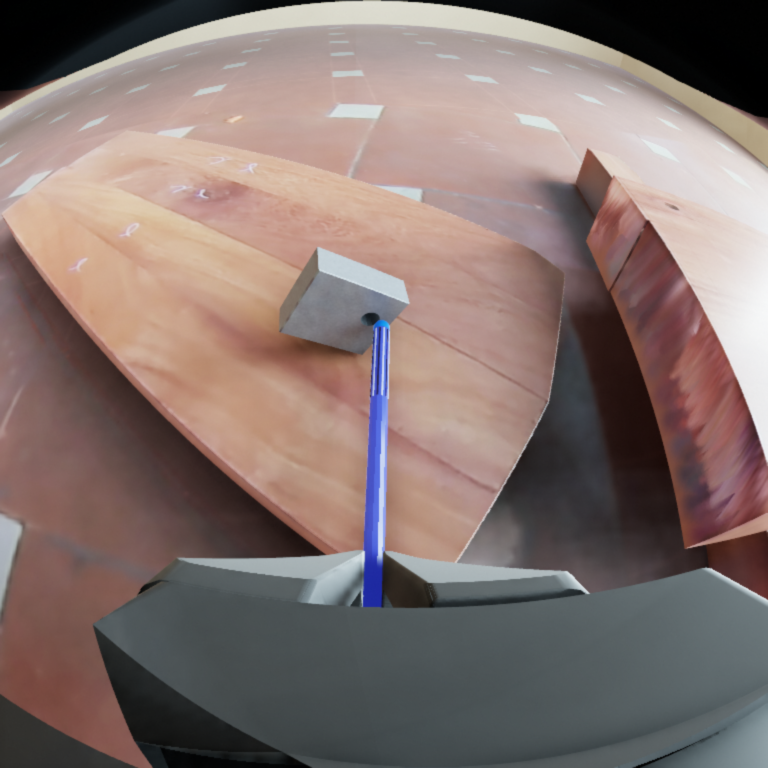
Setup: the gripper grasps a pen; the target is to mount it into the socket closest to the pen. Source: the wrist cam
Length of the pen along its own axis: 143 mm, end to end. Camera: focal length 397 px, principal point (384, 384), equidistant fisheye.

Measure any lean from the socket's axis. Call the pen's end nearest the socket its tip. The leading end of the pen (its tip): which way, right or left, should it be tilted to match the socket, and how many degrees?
Left, 10°
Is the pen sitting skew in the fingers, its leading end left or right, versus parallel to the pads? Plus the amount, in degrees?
0 degrees
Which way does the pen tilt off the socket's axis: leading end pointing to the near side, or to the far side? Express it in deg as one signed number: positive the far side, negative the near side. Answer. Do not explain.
+3
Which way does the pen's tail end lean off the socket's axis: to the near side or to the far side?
Near side
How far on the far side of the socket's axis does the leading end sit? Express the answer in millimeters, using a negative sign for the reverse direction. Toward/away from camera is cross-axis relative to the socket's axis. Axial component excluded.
0
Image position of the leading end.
(381, 324)
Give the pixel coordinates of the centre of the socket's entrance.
(370, 319)
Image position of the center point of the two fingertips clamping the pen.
(373, 571)
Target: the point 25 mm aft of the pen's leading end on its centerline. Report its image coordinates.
(379, 372)
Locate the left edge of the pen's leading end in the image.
(373, 324)
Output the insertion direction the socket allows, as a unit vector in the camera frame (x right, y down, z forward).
[-0.15, -0.83, 0.54]
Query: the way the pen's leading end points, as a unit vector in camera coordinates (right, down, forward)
[0.02, -0.82, 0.57]
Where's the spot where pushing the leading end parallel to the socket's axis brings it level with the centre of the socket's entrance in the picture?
(380, 318)
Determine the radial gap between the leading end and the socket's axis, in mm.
4
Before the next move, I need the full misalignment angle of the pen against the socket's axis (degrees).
10
